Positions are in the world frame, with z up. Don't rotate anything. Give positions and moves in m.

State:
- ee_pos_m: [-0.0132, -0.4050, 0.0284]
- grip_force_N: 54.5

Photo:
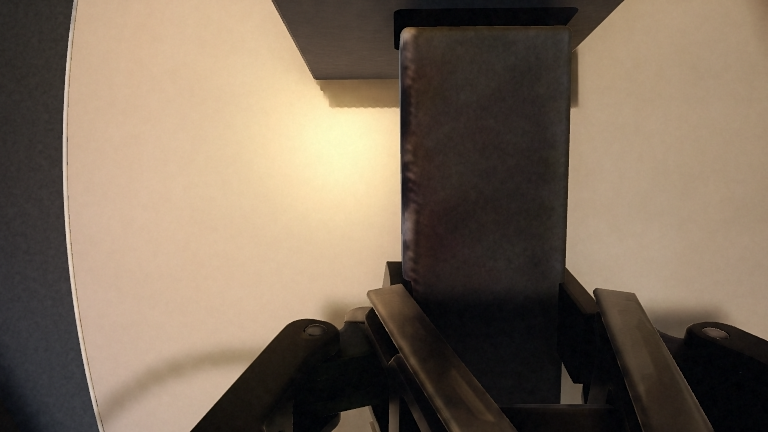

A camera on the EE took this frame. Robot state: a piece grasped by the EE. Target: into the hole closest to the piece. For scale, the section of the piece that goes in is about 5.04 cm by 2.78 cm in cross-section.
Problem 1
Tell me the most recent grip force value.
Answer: 54.5 N

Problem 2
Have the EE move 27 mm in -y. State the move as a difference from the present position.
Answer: [0.0000, -0.0270, 0.0000]
